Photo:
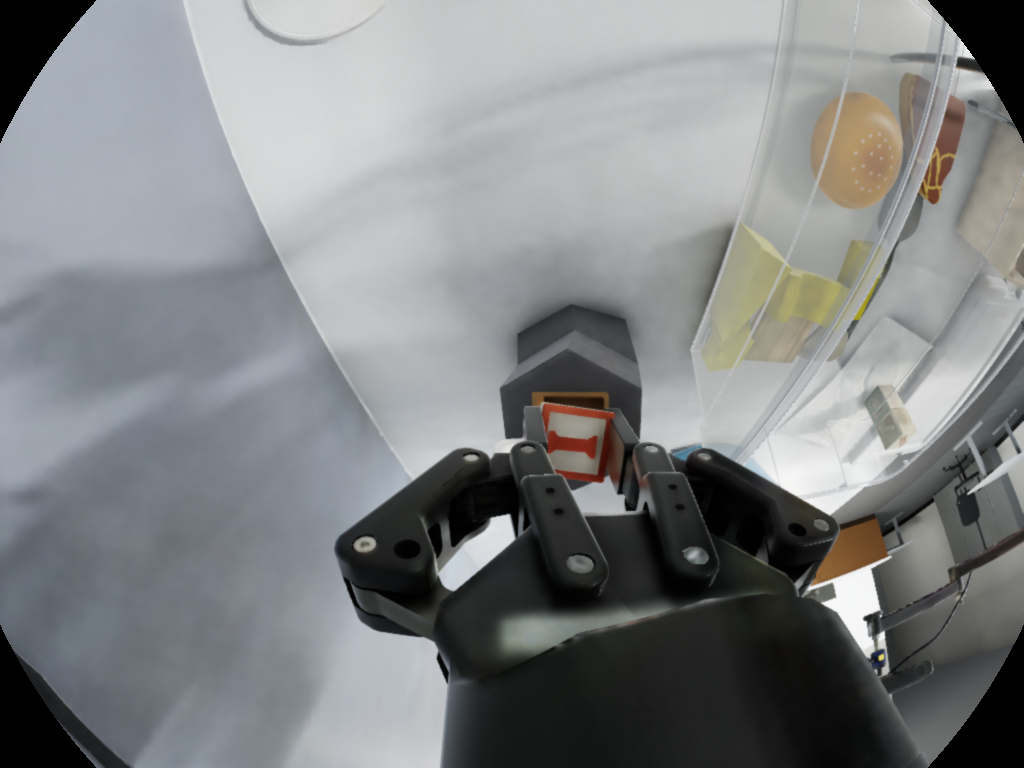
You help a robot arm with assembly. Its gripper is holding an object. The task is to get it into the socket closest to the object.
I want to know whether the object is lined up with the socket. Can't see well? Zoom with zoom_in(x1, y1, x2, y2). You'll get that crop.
zoom_in(470, 360, 640, 530)
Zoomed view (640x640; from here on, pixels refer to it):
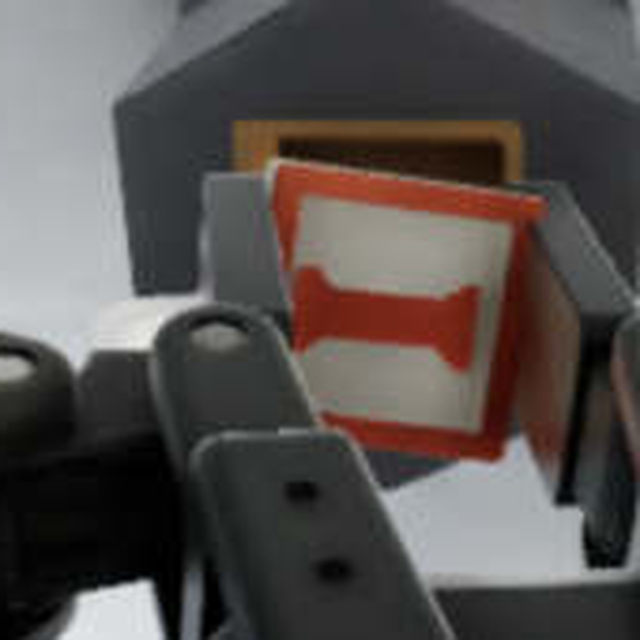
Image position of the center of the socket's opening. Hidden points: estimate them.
x=379, y=251
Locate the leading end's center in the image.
x=365, y=289
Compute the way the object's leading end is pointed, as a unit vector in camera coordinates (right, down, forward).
[0.04, 0.06, 1.00]
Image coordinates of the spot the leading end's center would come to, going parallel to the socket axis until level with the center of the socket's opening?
x=375, y=251
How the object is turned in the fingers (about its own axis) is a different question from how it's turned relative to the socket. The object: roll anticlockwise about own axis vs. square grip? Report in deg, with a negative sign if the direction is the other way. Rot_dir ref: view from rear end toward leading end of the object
-7
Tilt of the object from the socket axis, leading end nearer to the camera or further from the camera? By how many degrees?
Further, 27 deg
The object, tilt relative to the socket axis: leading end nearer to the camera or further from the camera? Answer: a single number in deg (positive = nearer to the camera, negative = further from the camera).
-27
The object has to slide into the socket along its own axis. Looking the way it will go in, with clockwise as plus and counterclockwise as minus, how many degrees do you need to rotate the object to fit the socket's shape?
-10°
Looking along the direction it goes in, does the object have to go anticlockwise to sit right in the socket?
Yes
